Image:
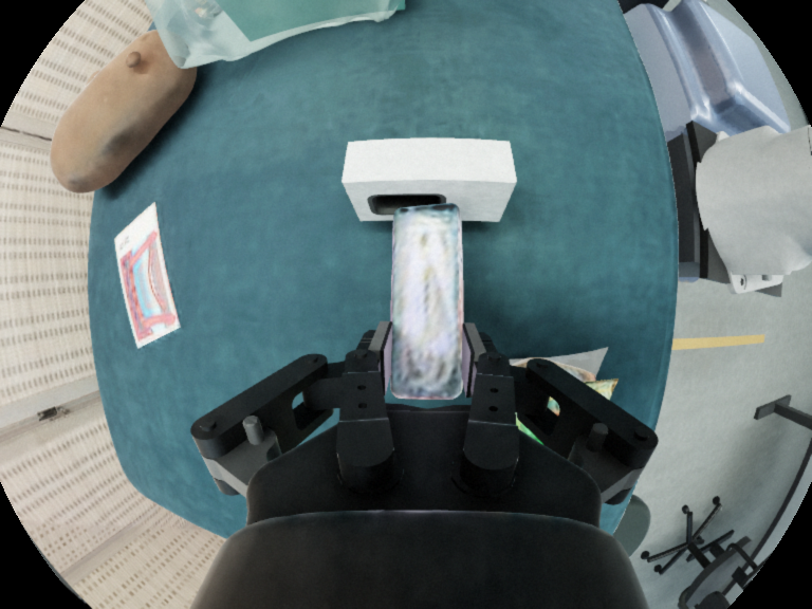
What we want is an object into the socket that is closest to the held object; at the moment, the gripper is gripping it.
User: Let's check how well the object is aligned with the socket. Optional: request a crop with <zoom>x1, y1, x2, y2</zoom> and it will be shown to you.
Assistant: <zoom>280, 180, 580, 480</zoom>
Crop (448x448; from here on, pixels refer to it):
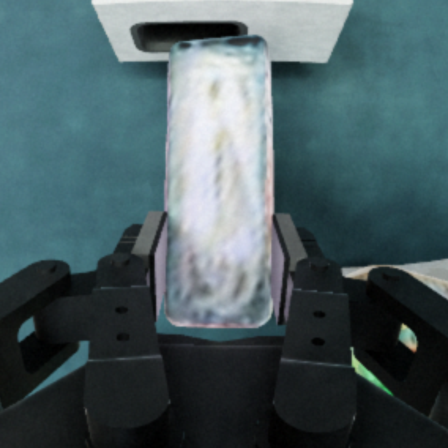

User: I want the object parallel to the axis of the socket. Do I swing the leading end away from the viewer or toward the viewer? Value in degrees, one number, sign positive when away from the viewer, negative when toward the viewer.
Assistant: -1

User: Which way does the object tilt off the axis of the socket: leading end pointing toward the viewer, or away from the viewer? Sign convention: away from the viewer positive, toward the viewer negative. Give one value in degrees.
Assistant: 1

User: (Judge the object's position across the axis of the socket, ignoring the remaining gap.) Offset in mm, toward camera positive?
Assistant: -3.9 mm

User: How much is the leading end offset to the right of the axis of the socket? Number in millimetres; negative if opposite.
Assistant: 11.7

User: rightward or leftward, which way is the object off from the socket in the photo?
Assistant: rightward

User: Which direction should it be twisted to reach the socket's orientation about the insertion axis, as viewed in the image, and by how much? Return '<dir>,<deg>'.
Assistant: clockwise,11

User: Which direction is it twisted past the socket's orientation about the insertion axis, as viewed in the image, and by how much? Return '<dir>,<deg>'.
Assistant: counterclockwise,11

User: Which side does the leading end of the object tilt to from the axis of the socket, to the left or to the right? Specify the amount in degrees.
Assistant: 1° left

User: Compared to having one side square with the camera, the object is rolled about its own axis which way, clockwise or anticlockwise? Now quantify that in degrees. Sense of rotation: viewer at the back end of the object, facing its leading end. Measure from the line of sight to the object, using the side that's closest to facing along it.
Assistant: 11° anticlockwise
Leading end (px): (219, 46)
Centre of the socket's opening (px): (189, 37)
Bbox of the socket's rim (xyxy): [134, 22, 241, 51]
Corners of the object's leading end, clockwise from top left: (170, 40), (261, 30), (266, 52), (182, 60)
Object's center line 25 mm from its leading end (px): (220, 104)
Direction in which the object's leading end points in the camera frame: [0.02, -0.98, 0.22]
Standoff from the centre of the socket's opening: 1.3 mm
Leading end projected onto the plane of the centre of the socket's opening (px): (219, 43)
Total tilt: 1°
